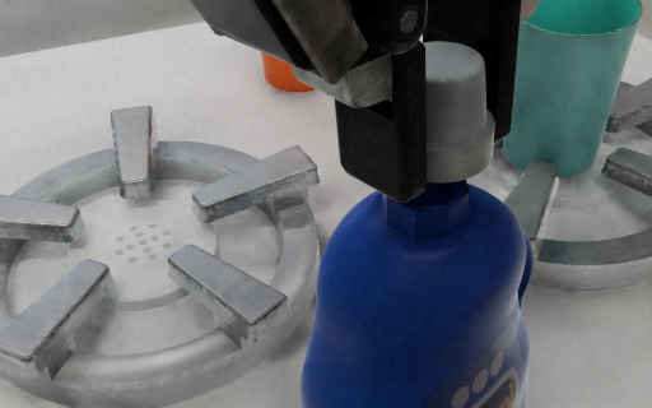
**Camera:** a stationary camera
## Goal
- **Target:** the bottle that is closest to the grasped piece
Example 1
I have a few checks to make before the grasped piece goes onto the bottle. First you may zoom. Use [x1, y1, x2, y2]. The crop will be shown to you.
[310, 0, 550, 240]
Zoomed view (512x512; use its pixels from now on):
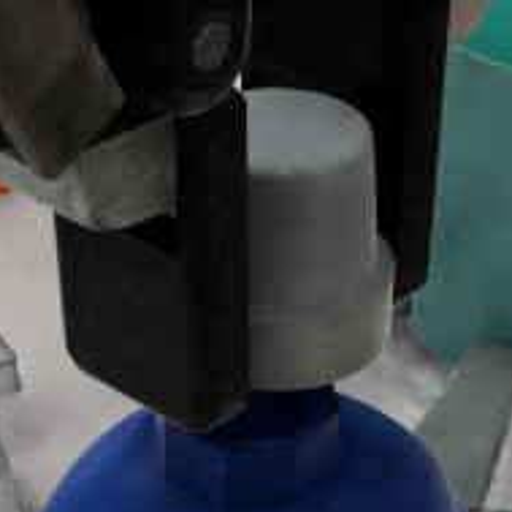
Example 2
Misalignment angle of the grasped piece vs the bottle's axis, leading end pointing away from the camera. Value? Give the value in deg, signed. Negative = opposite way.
-5.5
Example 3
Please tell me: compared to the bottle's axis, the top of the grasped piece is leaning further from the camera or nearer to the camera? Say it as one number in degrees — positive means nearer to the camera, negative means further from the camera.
-5.5
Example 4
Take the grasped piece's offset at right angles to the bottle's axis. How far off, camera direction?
6.2 mm too far from the camera.
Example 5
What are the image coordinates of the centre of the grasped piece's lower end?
(271, 328)
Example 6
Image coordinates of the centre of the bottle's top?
(247, 391)
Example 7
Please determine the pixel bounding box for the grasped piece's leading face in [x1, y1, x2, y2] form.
[154, 269, 390, 393]
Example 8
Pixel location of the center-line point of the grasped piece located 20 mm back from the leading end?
(276, 159)
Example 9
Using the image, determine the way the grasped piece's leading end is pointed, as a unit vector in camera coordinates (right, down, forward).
[0.04, 0.82, 0.57]
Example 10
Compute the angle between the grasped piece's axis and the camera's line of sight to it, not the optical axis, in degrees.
58.2 deg
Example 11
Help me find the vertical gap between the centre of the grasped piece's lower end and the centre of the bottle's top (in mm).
3.9 mm
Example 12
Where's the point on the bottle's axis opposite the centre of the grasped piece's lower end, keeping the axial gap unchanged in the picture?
(248, 363)
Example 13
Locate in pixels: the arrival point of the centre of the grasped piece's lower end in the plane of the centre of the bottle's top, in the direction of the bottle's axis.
(270, 356)
